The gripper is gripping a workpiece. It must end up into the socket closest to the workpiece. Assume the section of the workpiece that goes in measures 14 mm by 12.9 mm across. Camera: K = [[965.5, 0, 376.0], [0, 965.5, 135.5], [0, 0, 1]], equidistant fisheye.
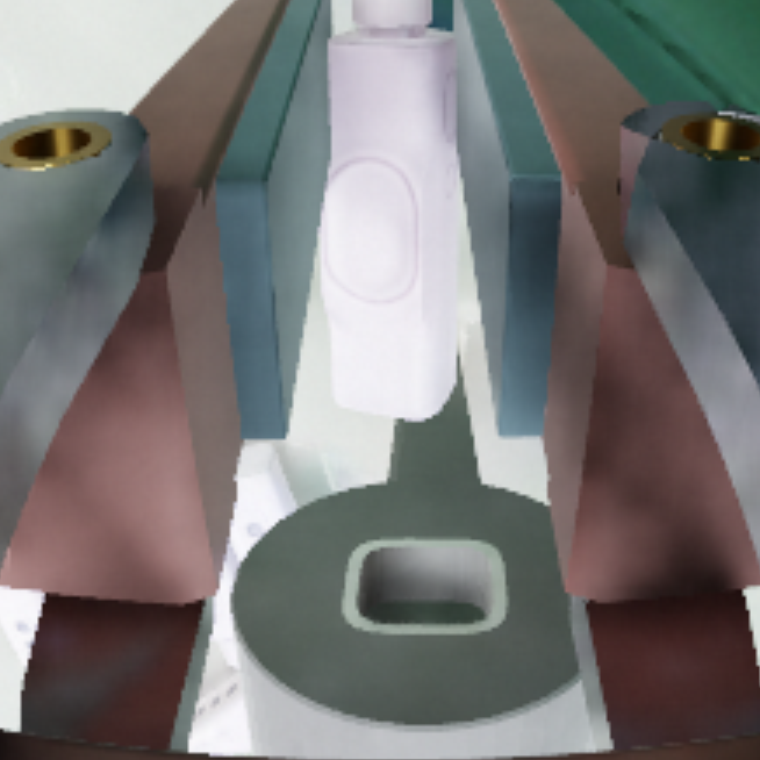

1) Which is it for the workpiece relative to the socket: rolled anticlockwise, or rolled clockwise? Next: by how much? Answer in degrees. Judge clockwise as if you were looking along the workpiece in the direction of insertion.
18° clockwise
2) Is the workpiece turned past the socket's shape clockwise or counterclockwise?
clockwise
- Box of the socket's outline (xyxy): [356, 546, 493, 625]
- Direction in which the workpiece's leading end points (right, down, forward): [0.02, 0.97, 0.25]
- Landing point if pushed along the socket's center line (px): [397, 525]
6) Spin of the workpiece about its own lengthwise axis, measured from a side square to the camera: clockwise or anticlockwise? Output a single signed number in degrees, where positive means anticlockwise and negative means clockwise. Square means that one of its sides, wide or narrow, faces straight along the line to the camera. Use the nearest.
-21
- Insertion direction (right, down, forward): [0.02, 0.97, 0.25]
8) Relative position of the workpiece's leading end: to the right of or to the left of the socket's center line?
Left
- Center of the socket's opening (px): [425, 584]
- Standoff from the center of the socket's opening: 21.1 mm
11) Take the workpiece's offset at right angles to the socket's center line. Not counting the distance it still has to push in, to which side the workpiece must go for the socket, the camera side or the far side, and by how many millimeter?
To the camera side, 12.7 mm.
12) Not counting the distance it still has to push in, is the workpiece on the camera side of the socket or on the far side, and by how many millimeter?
On the far side, 12.7 mm.
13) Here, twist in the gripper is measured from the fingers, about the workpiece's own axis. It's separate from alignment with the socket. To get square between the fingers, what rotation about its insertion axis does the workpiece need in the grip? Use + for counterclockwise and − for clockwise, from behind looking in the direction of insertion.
20°
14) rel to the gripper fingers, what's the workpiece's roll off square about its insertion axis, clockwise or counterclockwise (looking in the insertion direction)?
clockwise
